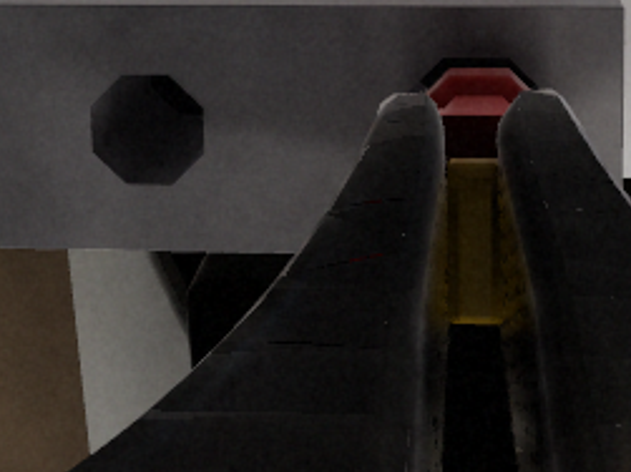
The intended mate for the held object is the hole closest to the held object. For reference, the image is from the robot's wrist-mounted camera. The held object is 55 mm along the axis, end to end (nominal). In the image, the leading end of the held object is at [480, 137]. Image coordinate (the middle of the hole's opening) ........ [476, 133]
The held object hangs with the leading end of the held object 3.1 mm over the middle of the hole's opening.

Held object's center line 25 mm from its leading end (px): [478, 177]
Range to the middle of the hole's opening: 17.0 cm
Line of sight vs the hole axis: 20 degrees
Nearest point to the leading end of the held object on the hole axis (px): [476, 141]
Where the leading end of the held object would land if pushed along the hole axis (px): [480, 129]
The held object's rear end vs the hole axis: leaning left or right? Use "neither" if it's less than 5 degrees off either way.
neither
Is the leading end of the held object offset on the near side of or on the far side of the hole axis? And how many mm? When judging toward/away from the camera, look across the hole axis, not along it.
1 mm to the near side
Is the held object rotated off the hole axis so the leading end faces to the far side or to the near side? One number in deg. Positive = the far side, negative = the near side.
10
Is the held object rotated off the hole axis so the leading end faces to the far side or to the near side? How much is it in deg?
10 degrees to the far side
